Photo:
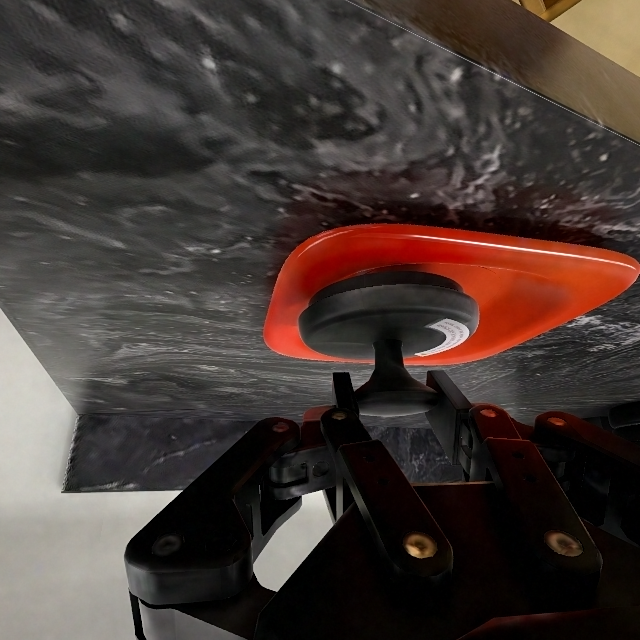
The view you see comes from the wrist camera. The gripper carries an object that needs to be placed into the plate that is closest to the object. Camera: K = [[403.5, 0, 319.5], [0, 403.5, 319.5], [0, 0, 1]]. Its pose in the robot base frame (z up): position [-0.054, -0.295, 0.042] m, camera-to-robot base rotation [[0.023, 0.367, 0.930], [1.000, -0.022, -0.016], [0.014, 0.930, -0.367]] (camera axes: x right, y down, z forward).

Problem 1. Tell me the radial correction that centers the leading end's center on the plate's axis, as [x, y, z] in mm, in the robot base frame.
[30.8, 21.2, 0.0]
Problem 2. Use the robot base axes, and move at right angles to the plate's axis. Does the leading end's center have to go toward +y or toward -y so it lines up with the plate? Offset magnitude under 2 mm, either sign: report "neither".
+y
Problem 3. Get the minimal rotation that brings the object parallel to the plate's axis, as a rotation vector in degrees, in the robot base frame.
[0, -2, 0]
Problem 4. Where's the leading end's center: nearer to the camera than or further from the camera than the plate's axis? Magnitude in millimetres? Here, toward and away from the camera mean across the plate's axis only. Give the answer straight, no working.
34.4 mm nearer
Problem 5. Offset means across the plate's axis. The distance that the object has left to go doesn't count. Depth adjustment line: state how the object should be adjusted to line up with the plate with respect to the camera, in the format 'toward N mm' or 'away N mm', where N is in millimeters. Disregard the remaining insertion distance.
away 34.4 mm
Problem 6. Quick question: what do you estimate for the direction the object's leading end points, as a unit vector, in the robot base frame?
[-0.03, -0.01, -1.00]
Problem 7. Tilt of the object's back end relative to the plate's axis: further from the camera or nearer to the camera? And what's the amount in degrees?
2 degrees further
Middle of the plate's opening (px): x=418, y=326
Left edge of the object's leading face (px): x=310, y=313
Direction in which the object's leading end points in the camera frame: [-0.02, -0.94, 0.34]
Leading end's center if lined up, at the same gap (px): x=418, y=329
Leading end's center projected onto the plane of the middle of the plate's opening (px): x=384, y=302
